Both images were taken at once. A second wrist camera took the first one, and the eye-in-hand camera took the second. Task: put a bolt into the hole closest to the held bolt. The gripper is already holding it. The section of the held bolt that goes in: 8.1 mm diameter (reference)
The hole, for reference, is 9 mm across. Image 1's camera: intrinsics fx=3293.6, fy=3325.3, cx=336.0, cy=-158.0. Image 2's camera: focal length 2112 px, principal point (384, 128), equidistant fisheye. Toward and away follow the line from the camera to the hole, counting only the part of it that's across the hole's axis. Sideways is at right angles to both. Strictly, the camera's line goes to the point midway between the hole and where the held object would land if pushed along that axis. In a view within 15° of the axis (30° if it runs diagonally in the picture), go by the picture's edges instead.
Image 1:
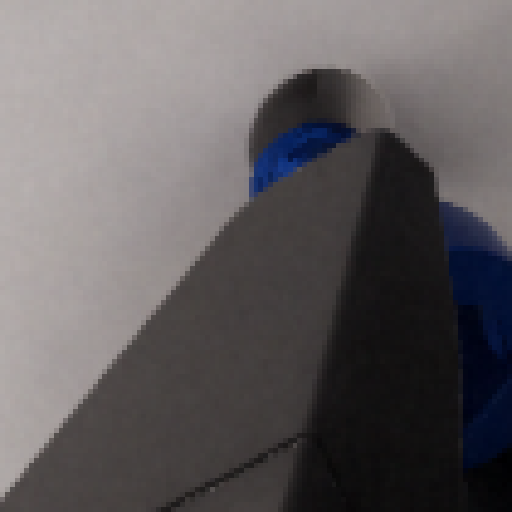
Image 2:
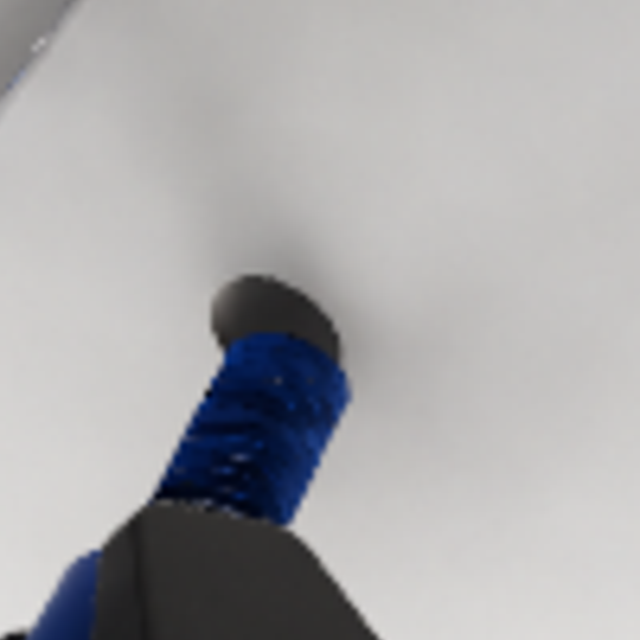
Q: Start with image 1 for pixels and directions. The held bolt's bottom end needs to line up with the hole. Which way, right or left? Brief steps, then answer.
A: Leading end at (314, 182), hole at (322, 142)
Gap along the axis ≈ 2.1 mm
Pushed straight in, it lands at (302, 173)
Its miss has a component of 19.5 px left
Scale that way ≈ 15.67 px/mm
Offset = 19.5 / 15.67 = 1.2 mm
Answer: Right

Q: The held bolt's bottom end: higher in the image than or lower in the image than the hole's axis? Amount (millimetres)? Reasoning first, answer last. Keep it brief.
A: Leading end at (314, 182), hole at (322, 142)
Gap along the axis ≈ 2.1 mm
Pushed straight in, it lands at (302, 173)
Its miss has a component of 28.6 px toward the bottom of the picture
Scale that way ≈ 16.12 px/mm
Offset = 28.6 / 16.12 = 1.8 mm
Answer: 1.8 mm lower

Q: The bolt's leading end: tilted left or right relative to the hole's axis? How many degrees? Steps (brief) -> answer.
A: Leading end at (314, 182)
10 mm back along its center line: (356, 241)
If it were straight, that would be at (371, 228)
The difference has a component of 14.1 px left
At about 16.54 px/mm, that's 14.1 / 16.54 = 0.9 mm
Its rear end leans asin(0.9 / 10) = 5° that way, so its leading end points right
Answer: 5 degrees right
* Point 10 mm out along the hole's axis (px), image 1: (379, 186)
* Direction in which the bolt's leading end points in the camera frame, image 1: [-0.25, -0.24, 0.94]
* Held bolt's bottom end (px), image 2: (288, 376)
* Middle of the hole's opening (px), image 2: (274, 336)
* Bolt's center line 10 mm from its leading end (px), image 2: (231, 491)
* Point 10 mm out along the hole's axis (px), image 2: (203, 436)
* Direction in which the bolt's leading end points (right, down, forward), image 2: [0.31, -0.60, 0.74]
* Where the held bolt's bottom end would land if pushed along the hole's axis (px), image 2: (302, 355)

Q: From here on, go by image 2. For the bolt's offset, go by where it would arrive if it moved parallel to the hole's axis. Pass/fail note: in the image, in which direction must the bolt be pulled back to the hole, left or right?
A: Left
